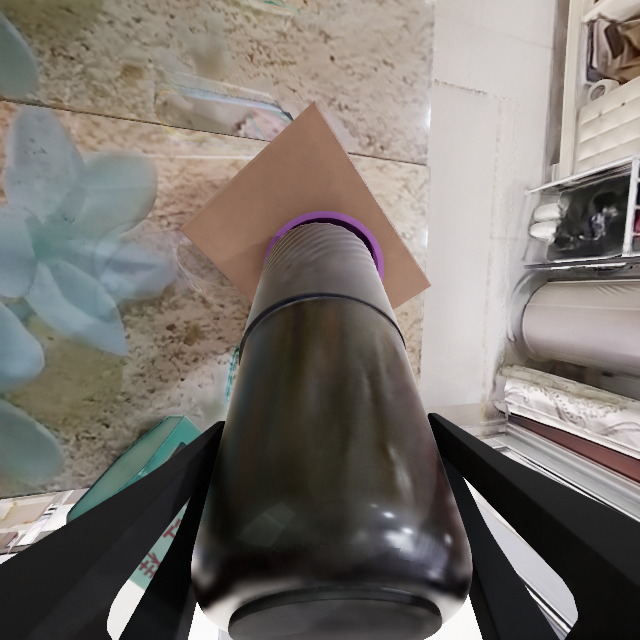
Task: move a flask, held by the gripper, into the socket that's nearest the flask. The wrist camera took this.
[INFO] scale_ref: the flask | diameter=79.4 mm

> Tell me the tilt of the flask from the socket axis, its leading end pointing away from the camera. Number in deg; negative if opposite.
-4
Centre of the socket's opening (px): (323, 273)
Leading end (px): (319, 278)
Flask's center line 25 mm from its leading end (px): (319, 294)
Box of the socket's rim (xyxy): [269, 217, 378, 321]
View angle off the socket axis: 21 degrees
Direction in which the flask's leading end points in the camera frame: [-0.02, -0.55, 0.84]
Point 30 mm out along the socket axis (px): (325, 290)
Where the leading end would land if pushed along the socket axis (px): (319, 274)
